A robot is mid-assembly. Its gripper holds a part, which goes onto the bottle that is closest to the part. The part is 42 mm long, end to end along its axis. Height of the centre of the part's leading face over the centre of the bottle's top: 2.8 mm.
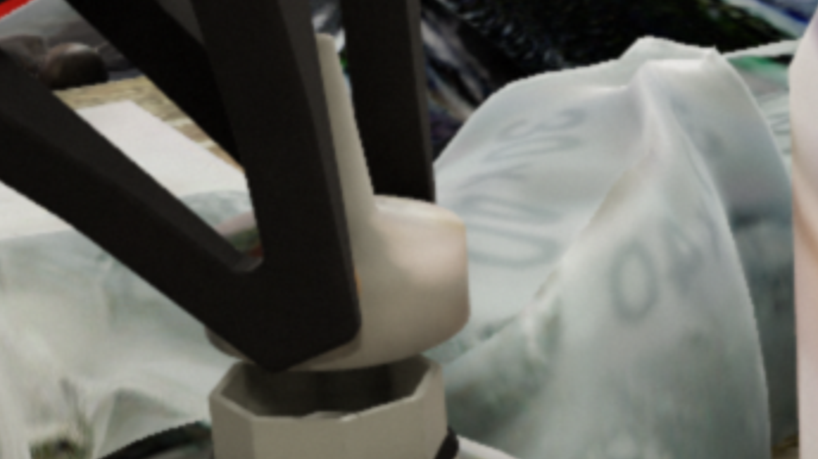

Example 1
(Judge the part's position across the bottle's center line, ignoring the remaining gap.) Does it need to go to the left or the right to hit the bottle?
left
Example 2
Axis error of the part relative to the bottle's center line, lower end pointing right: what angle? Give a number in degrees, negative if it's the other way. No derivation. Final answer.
-1
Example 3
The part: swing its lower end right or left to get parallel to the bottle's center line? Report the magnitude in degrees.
right, 1°
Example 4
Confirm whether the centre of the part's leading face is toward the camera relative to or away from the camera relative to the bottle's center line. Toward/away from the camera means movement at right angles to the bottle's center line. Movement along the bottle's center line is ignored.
away
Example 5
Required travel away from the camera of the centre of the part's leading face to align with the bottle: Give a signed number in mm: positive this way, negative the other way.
-13.6
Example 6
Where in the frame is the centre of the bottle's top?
[325, 379]
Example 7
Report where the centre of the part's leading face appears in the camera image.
[338, 323]
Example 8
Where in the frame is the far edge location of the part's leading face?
[333, 278]
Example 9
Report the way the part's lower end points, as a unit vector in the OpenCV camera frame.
[0.05, 0.93, 0.35]
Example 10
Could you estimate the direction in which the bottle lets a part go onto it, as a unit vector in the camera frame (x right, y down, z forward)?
[0.08, 0.94, 0.33]
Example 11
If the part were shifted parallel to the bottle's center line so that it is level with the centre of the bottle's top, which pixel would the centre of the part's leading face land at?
[340, 342]
